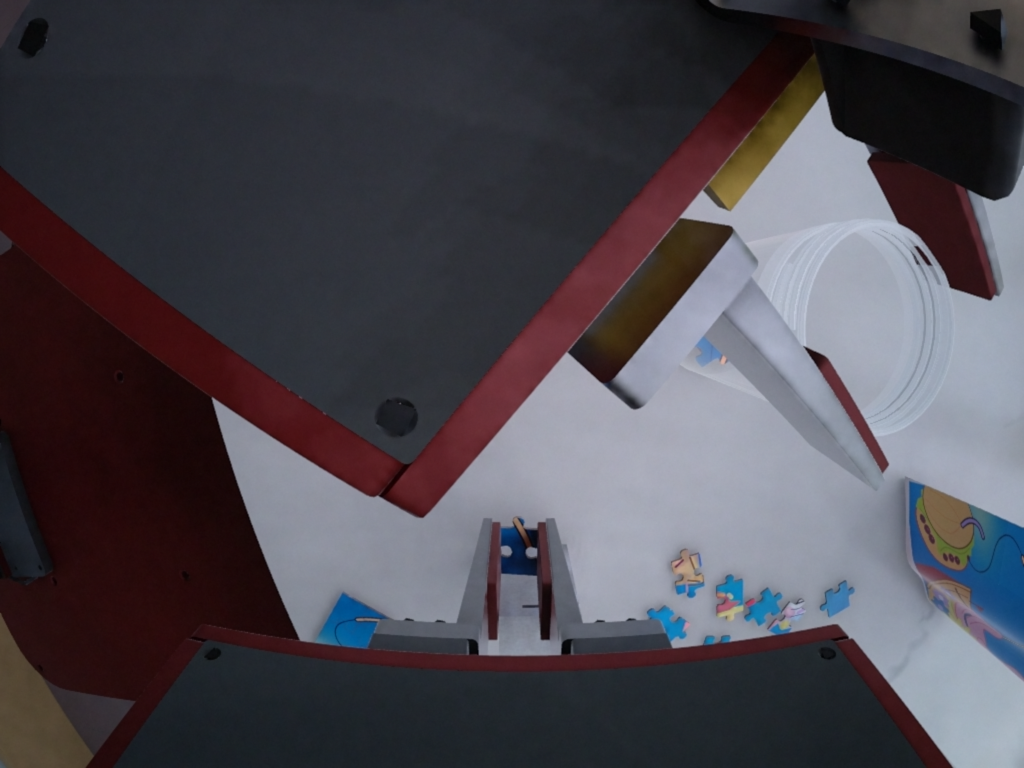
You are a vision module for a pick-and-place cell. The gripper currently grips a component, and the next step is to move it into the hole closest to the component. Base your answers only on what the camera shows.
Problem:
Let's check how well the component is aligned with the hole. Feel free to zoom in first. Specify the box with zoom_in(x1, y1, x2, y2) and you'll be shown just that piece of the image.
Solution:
zoom_in(470, 490, 620, 640)
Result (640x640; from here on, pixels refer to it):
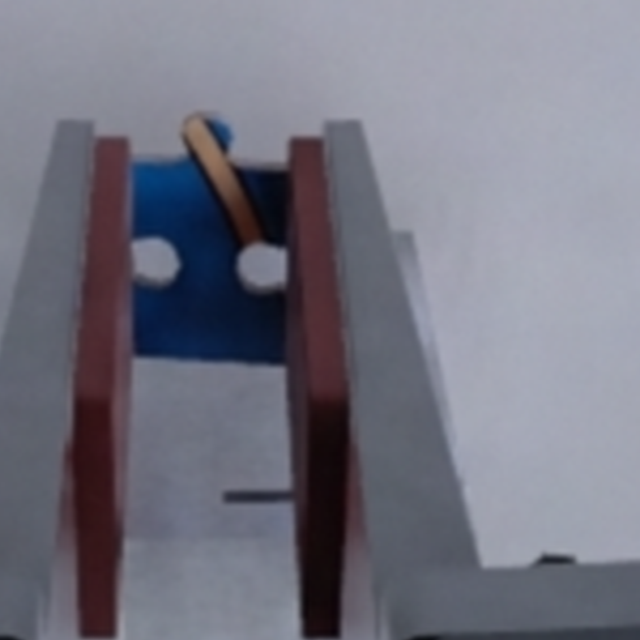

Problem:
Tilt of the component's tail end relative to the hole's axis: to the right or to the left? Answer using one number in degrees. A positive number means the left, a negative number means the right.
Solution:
-1

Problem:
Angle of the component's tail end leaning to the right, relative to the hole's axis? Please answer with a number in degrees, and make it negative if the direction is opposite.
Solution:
+1

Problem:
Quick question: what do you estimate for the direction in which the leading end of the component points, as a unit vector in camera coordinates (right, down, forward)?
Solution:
[0.01, 0.98, 0.20]

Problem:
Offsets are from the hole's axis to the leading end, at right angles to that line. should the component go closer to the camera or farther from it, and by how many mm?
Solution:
closer to the camera, 8 mm

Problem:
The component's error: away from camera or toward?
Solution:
Away from the camera.

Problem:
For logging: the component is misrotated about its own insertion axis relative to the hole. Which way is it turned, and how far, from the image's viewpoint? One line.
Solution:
clockwise 8 degrees

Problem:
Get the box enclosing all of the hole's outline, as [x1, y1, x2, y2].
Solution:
[223, 485, 401, 503]

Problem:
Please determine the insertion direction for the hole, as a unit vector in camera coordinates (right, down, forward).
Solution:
[0.02, 0.99, 0.15]

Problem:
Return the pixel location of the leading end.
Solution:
[208, 358]

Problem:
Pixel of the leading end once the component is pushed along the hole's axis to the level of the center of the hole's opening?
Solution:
[209, 449]

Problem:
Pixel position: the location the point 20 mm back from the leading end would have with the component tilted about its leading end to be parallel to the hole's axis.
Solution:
[205, 159]

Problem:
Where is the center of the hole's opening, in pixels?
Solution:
[311, 495]

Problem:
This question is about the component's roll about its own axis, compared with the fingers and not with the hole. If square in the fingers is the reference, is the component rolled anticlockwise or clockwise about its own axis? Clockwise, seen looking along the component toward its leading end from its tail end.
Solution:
Clockwise

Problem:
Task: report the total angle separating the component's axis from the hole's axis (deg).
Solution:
3 degrees
